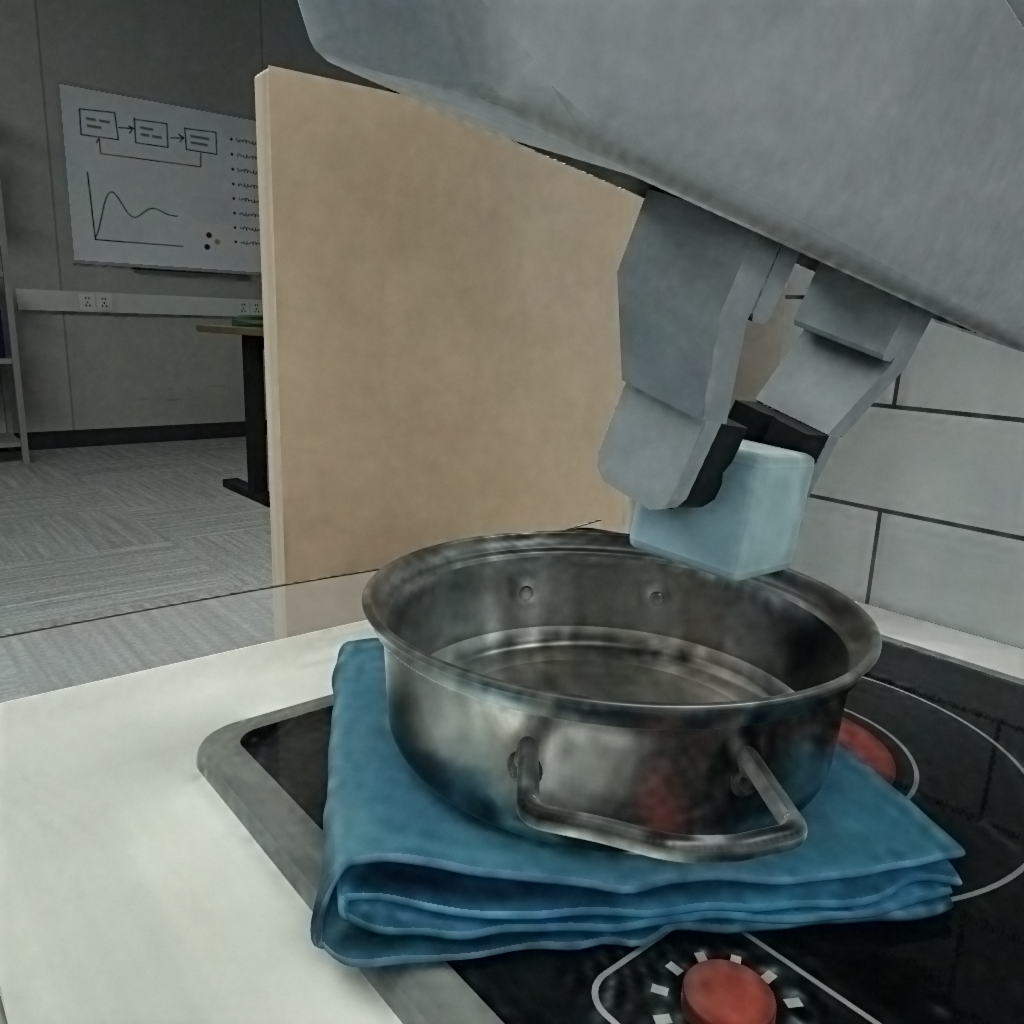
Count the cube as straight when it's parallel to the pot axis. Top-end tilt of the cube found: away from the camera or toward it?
The top end is tilted 1.7° away from the camera.
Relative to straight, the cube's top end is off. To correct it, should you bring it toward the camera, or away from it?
toward
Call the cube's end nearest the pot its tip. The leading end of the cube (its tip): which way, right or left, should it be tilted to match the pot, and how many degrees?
Right, 6.9°
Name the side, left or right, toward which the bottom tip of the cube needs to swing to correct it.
right
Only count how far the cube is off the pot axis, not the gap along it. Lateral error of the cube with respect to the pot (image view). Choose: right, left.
Right
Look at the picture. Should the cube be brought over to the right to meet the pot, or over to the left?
left
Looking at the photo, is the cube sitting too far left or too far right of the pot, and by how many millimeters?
Too far right, 18.3 mm
